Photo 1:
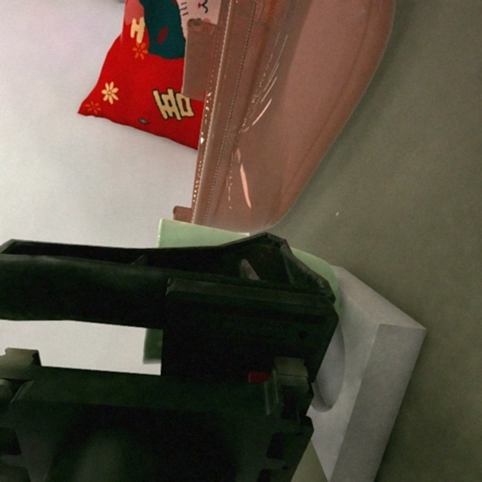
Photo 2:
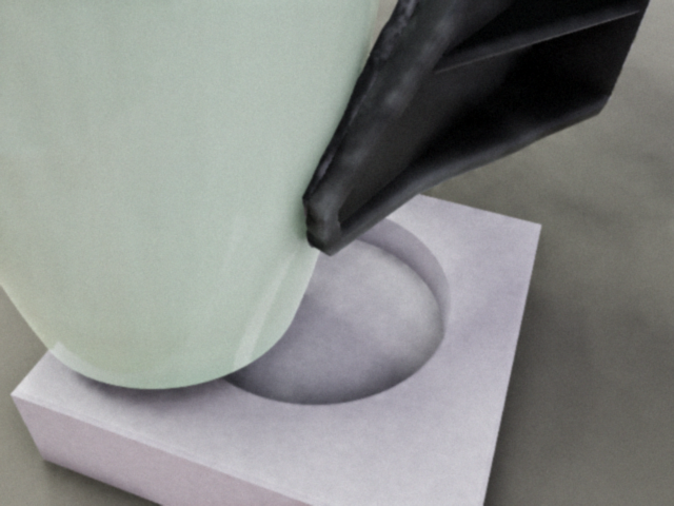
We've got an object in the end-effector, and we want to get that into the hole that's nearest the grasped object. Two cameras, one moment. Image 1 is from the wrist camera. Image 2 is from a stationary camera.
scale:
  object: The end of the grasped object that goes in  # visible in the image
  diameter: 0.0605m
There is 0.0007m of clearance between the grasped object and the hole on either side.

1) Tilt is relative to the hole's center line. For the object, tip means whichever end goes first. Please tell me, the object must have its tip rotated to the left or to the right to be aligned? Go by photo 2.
To the right.
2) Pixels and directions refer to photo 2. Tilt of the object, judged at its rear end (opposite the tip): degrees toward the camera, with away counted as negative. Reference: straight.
-4°
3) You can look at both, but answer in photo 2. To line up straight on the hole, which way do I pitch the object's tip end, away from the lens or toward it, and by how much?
Away from the lens, 4°
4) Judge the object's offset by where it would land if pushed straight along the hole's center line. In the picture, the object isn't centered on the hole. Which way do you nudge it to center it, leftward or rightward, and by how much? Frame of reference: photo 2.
Rightward, 31.5 mm
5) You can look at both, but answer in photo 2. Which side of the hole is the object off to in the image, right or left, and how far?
Left, 31.5 mm
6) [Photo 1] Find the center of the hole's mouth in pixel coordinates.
(319, 355)
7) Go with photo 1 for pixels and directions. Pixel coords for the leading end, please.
(316, 302)
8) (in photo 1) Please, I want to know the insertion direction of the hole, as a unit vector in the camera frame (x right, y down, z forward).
[0.97, 0.16, 0.17]
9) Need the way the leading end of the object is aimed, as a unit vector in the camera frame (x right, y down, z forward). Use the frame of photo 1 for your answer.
[0.96, 0.13, 0.25]
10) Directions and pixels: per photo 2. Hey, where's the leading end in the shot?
(172, 292)
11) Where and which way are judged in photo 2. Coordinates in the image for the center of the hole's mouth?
(315, 288)
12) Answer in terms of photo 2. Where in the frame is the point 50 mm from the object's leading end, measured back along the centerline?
(149, 76)
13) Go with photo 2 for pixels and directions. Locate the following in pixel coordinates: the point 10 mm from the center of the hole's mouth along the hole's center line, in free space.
(315, 257)
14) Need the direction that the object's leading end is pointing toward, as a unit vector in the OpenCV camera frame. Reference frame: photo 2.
[-0.08, 0.77, 0.63]
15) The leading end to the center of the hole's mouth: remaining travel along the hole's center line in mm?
3.0 mm
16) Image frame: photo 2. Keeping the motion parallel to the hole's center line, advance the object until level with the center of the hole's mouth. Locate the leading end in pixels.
(173, 301)
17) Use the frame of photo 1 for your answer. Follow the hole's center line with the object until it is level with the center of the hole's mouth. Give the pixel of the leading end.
(321, 302)
